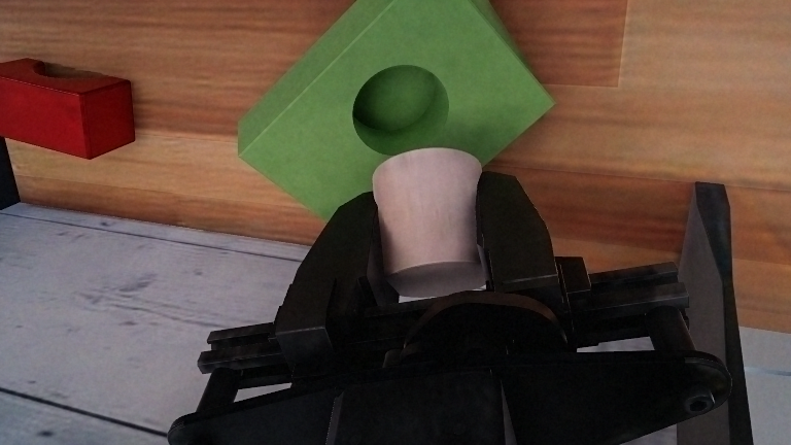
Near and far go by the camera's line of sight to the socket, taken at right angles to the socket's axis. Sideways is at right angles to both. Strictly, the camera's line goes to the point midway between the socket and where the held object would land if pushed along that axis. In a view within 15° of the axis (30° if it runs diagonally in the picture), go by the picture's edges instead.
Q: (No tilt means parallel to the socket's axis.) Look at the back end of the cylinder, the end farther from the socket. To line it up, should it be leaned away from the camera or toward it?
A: Toward it
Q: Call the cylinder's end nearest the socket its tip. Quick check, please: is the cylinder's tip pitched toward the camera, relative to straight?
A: Yes
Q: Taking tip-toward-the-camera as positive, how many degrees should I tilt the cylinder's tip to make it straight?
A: -29 degrees
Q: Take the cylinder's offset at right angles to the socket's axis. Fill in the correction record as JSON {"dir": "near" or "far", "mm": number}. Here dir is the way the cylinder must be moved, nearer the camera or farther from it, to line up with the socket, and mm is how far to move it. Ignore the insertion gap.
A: {"dir": "near", "mm": 2.4}
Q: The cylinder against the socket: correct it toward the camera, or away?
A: toward the camera
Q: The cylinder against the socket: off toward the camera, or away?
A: away
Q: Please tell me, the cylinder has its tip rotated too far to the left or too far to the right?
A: Too far to the right.
